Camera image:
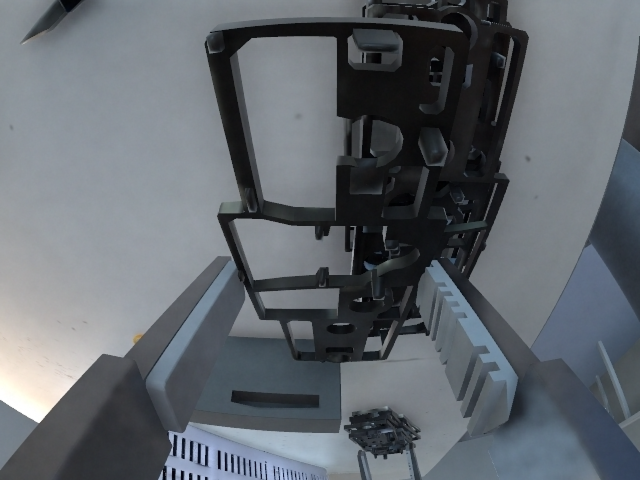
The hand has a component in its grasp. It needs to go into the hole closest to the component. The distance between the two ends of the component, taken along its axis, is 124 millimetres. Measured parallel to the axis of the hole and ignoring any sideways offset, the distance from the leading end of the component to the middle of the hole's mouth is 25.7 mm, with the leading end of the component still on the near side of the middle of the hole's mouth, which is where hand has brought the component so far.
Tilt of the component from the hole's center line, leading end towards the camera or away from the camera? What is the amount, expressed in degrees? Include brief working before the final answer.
Leading end at (340, 359)
50 mm back along its center line: (344, 306)
If it were straight, that would be at (347, 283)
The difference has a component of 21.1 px towards the camera
At about 2.75 px/mm, that's 21.1 / 2.75 = 7.7 mm
Its rear end leans asin(7.7 / 50) = 9° that way, so its leading end points away from the camera
Answer: 9° away
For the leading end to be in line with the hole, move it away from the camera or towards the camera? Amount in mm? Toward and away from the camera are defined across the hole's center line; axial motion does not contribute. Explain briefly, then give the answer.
Leading end at (340, 359), hole at (274, 400)
Gap along the axis ≈ 25.7 mm
Pushed straight in, it lands at (337, 382)
Its miss has a component of 12.4 px away from the camera
Scale that way ≈ 1.9 px/mm
Offset = 12.4 / 1.9 = 6.5 mm
Answer: 6.5 mm towards
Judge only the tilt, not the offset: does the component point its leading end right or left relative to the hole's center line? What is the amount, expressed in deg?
3° right
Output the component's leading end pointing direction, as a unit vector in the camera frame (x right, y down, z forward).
[0.03, 0.62, 0.78]
